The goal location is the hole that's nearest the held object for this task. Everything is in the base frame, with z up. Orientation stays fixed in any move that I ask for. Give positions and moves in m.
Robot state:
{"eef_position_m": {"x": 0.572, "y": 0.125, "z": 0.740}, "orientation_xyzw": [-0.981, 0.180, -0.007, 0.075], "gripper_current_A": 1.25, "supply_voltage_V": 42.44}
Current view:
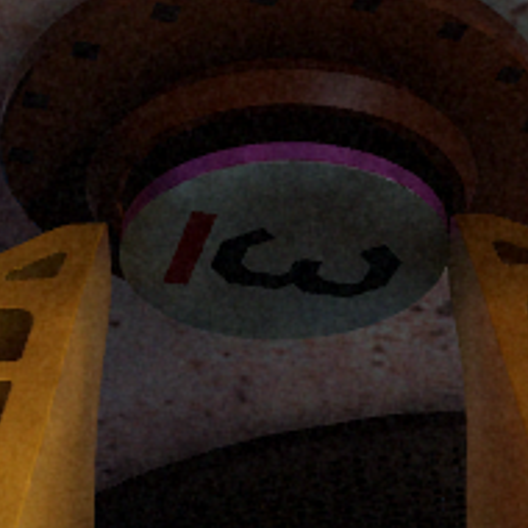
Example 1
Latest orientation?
[-0.981, 0.180, -0.007, 0.075]

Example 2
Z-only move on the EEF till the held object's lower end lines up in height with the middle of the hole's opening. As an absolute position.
{"x": 0.572, "y": 0.125, "z": 0.735}

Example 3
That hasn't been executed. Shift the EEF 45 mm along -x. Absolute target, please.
{"x": 0.527, "y": 0.125, "z": 0.740}
